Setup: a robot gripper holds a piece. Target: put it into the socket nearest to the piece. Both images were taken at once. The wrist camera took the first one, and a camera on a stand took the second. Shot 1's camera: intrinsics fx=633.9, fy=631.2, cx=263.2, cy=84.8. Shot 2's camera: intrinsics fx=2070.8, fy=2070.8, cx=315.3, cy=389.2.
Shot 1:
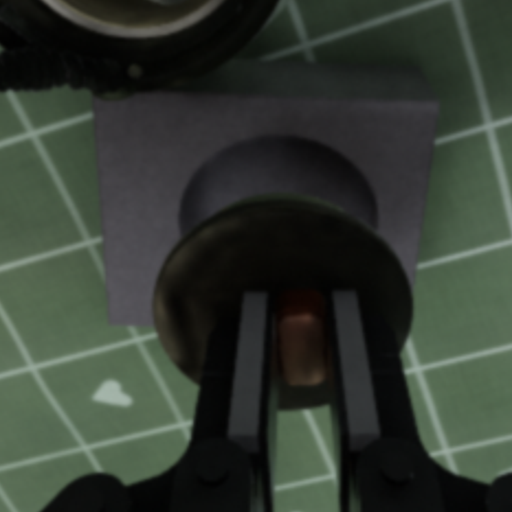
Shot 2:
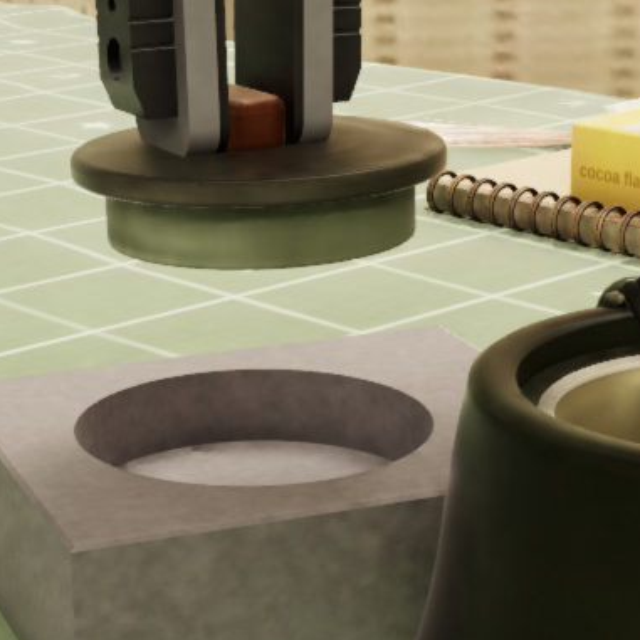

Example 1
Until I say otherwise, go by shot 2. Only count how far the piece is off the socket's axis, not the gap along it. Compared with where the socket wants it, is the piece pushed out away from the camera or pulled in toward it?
Pulled in
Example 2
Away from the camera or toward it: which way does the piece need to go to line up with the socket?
away
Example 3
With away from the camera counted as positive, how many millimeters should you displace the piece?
8 mm
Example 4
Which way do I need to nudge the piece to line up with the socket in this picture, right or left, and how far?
Left, 2 mm
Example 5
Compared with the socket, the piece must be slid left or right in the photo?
Left
